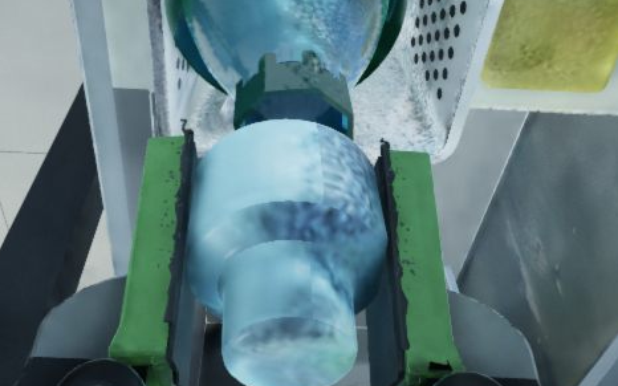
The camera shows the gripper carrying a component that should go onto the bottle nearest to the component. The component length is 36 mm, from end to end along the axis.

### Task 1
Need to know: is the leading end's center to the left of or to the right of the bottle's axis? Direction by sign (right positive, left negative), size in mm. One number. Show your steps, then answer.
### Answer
Leading end at (284, 191), bottle at (294, 139)
Gap along the axis ≈ 25.3 mm
Pushed straight on, it lands at (281, 115)
Its miss has a component of 11.8 px left
Scale that way ≈ 4.38 px/mm
Offset = 11.8 / 4.38 = 2.7 mm
Answer: -2.7

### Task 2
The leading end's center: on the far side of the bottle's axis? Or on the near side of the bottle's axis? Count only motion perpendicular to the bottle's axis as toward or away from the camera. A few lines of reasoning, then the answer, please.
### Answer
Leading end at (284, 191), bottle at (294, 139)
Gap along the axis ≈ 25.3 mm
Pushed straight on, it lands at (281, 115)
Its miss has a component of 24.8 px to the near side
Scale that way ≈ 3.55 px/mm
Offset = 24.8 / 3.55 = 7.0 mm
Answer: Near side
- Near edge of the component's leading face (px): (279, 115)
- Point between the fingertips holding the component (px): (286, 172)
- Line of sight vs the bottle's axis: 37 degrees
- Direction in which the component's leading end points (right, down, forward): [-0.01, -0.61, 0.79]
